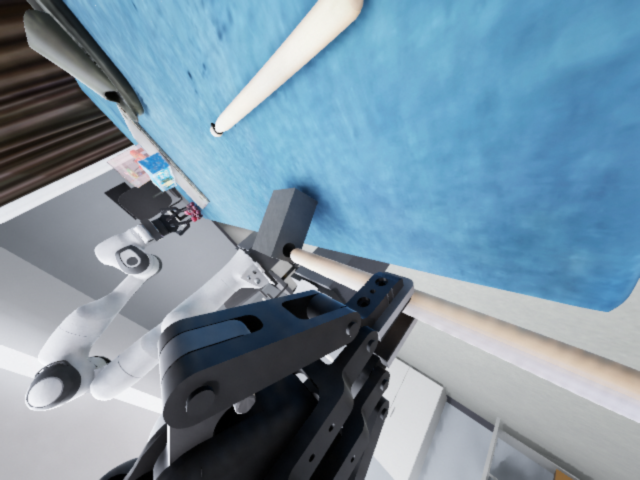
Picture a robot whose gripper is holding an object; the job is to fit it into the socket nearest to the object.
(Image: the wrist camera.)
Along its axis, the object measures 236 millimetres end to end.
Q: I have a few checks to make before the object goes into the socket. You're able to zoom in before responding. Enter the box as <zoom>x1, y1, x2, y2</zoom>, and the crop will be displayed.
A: <zoom>250, 200, 350, 300</zoom>
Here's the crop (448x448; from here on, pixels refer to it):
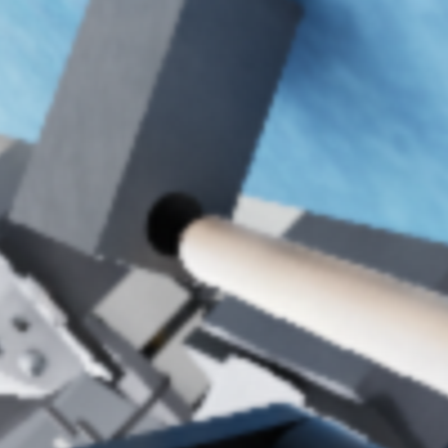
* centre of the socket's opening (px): [176, 224]
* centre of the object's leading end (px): [200, 243]
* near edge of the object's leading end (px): [178, 236]
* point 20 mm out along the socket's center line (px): [224, 240]
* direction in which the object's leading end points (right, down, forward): [-0.63, -0.16, 0.76]
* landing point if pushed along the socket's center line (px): [188, 239]
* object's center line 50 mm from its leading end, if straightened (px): [342, 292]
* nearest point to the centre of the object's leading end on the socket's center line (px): [187, 228]
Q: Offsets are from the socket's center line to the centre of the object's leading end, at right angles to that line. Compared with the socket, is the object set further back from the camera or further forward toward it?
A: Further back
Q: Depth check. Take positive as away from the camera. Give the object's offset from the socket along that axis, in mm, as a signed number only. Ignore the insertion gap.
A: +5
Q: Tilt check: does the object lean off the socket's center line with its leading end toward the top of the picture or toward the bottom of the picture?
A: up
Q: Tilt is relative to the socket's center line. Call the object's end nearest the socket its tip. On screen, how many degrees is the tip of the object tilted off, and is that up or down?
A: 2°, up
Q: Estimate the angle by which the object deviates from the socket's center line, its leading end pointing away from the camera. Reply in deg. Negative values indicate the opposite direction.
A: 0
